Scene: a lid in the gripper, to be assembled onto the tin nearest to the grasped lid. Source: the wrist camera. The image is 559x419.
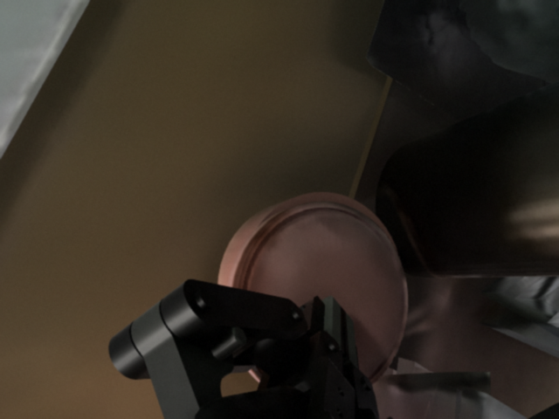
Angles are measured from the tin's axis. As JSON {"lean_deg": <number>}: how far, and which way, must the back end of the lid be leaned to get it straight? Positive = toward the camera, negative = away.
{"lean_deg": 2}
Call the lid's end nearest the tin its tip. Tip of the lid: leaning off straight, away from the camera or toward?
Toward
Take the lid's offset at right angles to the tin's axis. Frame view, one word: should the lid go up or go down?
up
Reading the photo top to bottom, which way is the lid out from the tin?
Toward the bottom
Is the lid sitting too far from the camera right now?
No
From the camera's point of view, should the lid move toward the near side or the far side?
Toward the far side.
